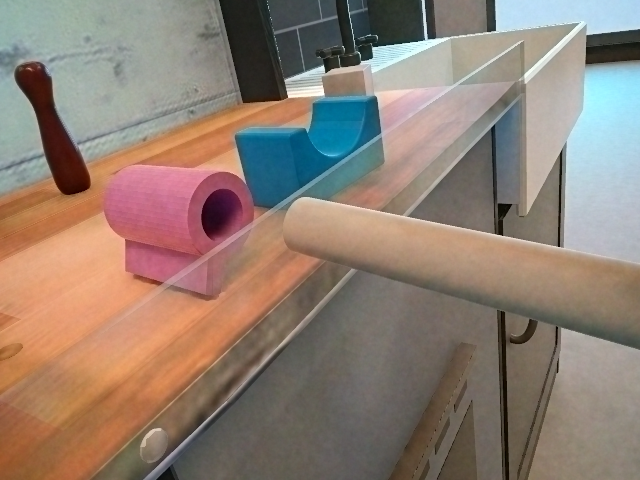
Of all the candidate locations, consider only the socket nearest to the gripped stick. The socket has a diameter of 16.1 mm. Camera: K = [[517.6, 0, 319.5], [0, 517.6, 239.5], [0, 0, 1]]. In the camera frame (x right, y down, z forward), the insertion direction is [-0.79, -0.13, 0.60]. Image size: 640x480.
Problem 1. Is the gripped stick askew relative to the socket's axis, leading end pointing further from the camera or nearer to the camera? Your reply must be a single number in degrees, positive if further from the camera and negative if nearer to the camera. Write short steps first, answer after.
Leading end at [300, 224]
50 mm back along its center line: [483, 268]
If it were straight, that would be at [484, 251]
The difference has a component of 1.9 px further from the camera
At about 1.65 px/mm, that's 1.9 / 1.65 = 1.2 mm
Its back end leans asin(1.2 / 50) = 1° that way, so its leading end points nearer to the camera
=> -1
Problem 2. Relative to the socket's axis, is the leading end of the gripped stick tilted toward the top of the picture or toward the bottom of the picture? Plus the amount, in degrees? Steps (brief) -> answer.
Leading end at [300, 224]
50 mm back along its center line: [483, 268]
If it were straight, that would be at [484, 251]
The difference has a component of 17.6 px toward the bottom of the picture
At about 4.78 px/mm, that's 17.6 / 4.78 = 3.7 mm
Its back end leans asin(3.7 / 50) = 4° that way, so its leading end points toward the top of the picture
=> 4° up
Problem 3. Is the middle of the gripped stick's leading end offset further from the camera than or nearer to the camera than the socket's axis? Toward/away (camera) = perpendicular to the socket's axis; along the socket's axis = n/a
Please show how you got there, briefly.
Leading end at [300, 224], socket at [222, 215]
Gap along the axis ≈ 27.6 mm
Pushed straight in, it lands at [229, 214]
Its miss has a component of 6.3 px further from the camera
Scale that way ≈ 2.53 px/mm
Offset = 6.3 / 2.53 = 2.5 mm
=> Further
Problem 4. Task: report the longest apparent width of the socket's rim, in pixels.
54
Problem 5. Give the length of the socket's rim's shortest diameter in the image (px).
41
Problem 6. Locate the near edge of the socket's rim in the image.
[201, 212]
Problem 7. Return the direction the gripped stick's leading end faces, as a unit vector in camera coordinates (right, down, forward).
[-0.79, -0.20, 0.58]
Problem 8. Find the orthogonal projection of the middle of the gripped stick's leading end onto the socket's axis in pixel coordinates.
[294, 226]
